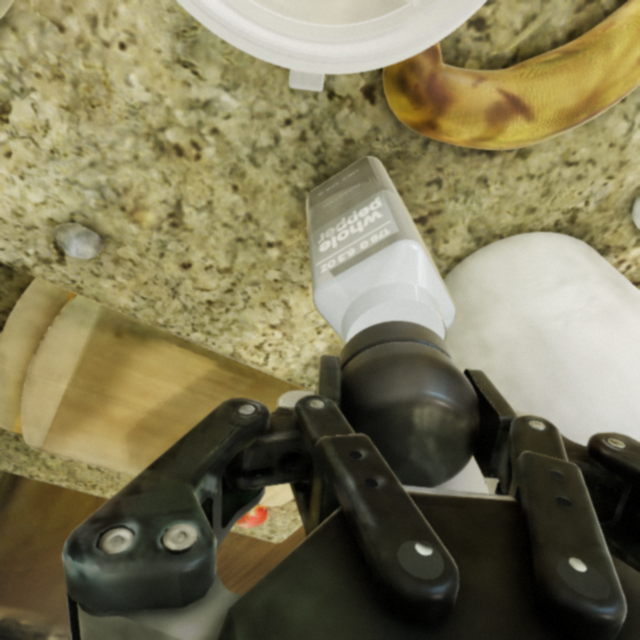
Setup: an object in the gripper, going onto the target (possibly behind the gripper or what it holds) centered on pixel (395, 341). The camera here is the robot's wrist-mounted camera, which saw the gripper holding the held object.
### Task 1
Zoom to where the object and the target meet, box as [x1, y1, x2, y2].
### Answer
[240, 270, 500, 530]
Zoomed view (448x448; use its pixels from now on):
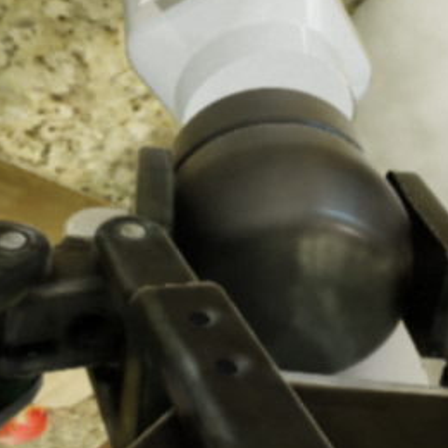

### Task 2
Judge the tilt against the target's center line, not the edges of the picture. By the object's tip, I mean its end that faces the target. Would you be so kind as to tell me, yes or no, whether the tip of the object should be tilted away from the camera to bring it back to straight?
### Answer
No

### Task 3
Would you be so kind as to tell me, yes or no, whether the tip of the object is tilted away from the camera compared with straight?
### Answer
Yes

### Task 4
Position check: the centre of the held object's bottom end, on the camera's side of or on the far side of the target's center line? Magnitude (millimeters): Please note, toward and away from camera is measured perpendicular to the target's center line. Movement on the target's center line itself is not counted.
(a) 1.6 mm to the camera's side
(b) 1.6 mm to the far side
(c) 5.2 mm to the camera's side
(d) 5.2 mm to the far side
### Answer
d

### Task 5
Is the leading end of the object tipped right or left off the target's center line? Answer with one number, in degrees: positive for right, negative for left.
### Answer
+3

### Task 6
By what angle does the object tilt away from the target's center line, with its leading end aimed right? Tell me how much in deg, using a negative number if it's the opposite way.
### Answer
+3

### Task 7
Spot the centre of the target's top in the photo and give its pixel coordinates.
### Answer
(268, 123)

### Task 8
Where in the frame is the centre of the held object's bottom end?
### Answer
(265, 174)

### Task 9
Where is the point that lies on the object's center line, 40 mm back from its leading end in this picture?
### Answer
(288, 299)

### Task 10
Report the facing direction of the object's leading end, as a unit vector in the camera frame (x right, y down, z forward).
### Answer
[0.04, -0.49, 0.87]

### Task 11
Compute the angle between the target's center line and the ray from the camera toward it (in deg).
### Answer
42 degrees

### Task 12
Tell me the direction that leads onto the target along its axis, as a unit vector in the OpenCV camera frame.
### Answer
[-0.05, -0.61, 0.79]

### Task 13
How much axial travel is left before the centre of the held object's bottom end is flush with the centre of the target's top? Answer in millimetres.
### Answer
11.1 mm

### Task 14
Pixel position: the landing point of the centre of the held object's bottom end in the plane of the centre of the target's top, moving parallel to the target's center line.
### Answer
(256, 142)

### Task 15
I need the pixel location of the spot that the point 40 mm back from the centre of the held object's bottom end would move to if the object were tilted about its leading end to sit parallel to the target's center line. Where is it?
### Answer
(303, 320)
